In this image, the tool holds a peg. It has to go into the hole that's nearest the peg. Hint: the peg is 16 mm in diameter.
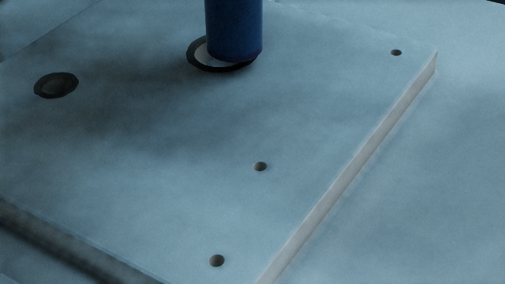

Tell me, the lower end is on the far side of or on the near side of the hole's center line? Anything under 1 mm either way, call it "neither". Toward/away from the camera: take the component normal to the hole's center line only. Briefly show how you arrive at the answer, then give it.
Lower end at x=234, y=49, hole at x=222, y=50
Gap along the axis ≈ 4.0 mm
Pushed straight in, it lands at x=235, y=61
Its miss has a component of 11.3 px to the near side
Scale that way ≈ 1.87 px/mm
Offset = 11.3 / 1.87 = 6.0 mm
So: Near side
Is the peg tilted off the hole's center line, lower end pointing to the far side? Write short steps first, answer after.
Lower end at x=234, y=49
10 mm back along its center line: x=233, y=17
If it were straight, that would be at x=232, y=18
The difference has a component of 1.1 px to the far side
At about 1.83 px/mm, that's 1.1 / 1.83 = 0.6 mm
Its top leans asin(0.6 / 10) = 3° that way, so its lower end points to the near side
So: No
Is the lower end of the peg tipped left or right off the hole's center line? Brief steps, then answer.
Lower end at x=234, y=49
10 mm back along its center line: x=233, y=17
If it were straight, that would be at x=232, y=18
The difference has a component of 1.7 px right
At about 3.59 px/mm, that's 1.7 / 3.59 = 0.5 mm
Its top leans asin(0.5 / 10) = 3° that way, so its lower end points left
So: Left
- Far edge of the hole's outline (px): x=221, y=35
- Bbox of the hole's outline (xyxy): [193, 35, 251, 67]
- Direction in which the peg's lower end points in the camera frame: [0.01, 0.80, 0.60]
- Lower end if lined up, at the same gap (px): x=221, y=39
